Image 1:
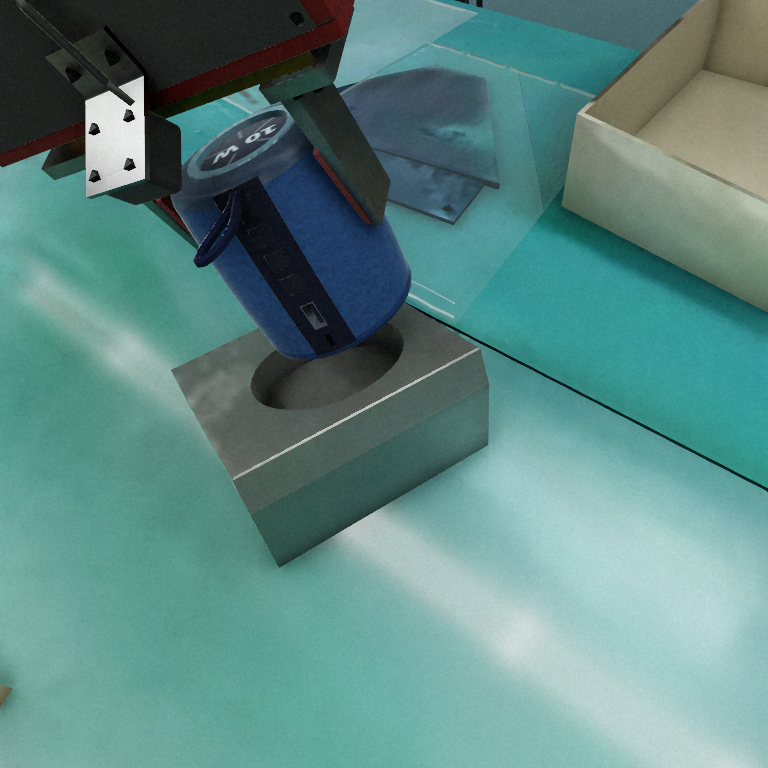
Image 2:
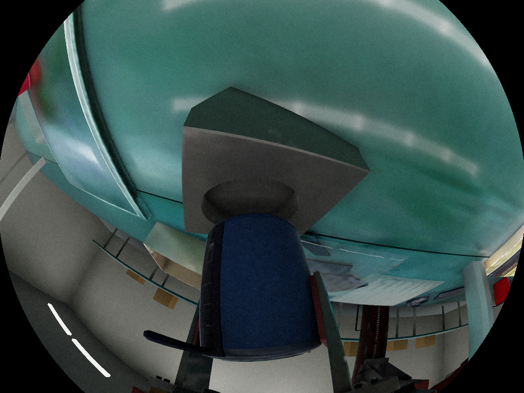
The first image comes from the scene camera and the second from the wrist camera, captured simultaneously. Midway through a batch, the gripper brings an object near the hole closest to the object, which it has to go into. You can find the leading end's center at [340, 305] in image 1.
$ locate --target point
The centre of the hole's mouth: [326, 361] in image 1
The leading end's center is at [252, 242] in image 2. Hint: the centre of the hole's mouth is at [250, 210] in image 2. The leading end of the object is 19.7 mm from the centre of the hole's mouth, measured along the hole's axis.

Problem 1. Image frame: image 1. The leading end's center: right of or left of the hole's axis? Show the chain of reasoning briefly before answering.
Leading end at [340, 305], hole at [326, 361]
Gap along the axis ≈ 19.7 mm
Pushed straight in, it lands at [353, 340]
Its miss has a component of 32.1 px right
Scale that way ≈ 2.08 px/mm
Offset = 32.1 / 2.08 = 15.4 mm
Answer: right
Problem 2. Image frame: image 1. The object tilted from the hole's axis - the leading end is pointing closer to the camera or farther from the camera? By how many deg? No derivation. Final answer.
6° farther
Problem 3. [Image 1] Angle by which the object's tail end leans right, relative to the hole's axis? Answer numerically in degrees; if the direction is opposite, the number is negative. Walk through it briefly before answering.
Leading end at [340, 305]
50 mm back along its center line: [289, 219]
If it were straight, that would be at [306, 207]
The difference has a component of 20.5 px left
At about 2.29 px/mm, that's 20.5 / 2.29 = 9.0 mm
Its tail end leans asin(9.0 / 50) = 10° that way, so its leading end points right
Answer: -10
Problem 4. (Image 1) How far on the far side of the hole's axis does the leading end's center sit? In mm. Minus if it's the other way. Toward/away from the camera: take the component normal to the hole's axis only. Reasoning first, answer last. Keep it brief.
Image 1: leading end at [340, 305], hole at [326, 361]
Image 2: leading end at [252, 242], hole at [250, 210]
Let g be the gap along the axis, d the offset away from image 1's camera, and s the offset to the right in image 1
s ≈ 15.5 mm
In image 1 it looks 22.1 mm out along the axis: 0.88 g + 0.47 d - 0.01 s = 22.1
In image 2 it looks 0.5 mm across the axis (right is positive): 0.85 d - 0.53 s = 0.5
Solving: g = 19.8 mm, d = 10.3 mm
Answer: 10.3
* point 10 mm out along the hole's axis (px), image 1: [319, 343]
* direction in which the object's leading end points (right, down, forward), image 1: [0.41, 0.68, 0.60]
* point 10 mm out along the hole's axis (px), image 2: [250, 221]
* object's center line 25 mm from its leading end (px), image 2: [255, 270]
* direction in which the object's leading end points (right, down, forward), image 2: [-0.09, -0.67, 0.74]
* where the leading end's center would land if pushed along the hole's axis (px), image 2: [251, 221]
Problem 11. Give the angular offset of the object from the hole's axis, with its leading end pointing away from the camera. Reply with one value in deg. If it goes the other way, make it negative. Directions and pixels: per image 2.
12
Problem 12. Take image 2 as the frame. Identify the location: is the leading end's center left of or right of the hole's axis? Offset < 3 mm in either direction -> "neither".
neither
